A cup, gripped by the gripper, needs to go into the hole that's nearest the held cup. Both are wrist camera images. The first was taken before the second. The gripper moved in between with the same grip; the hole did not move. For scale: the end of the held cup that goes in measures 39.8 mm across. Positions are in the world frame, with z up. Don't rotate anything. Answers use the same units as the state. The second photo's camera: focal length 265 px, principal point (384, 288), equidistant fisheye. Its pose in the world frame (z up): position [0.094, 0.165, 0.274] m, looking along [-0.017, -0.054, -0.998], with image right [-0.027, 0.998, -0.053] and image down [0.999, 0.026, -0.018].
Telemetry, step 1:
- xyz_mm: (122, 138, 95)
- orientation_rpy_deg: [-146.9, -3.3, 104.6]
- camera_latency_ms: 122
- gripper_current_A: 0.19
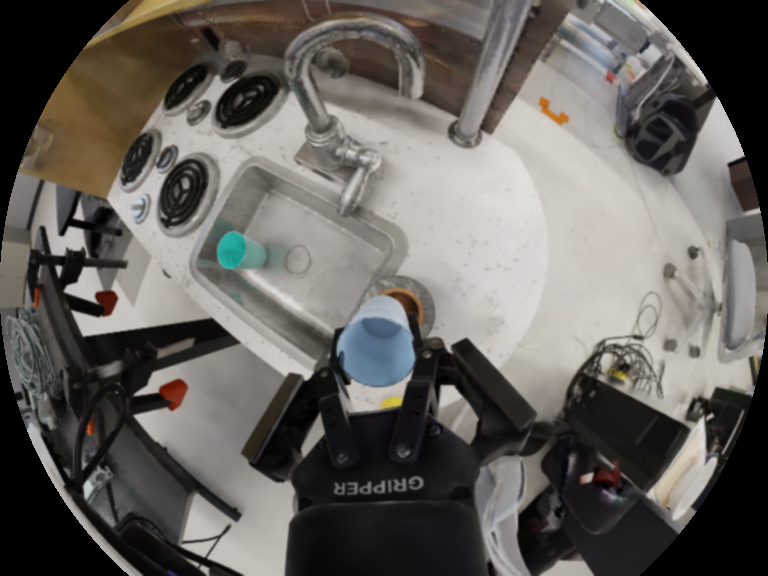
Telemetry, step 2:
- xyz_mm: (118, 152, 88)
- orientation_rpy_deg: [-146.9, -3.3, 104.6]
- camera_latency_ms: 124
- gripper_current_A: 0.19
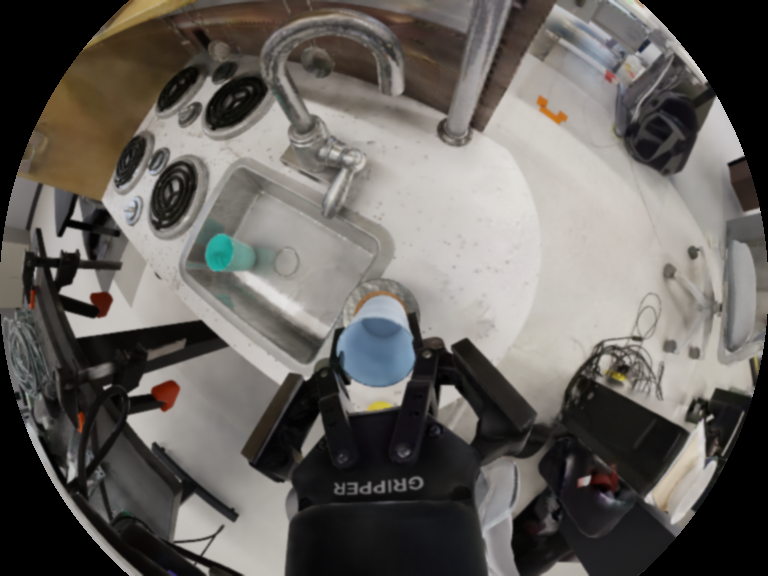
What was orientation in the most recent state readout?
[-146.9, -3.3, 104.6]
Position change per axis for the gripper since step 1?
(-4, 14, -7)
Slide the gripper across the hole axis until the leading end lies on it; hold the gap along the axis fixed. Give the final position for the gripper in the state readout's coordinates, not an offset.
(120, 149, 88)
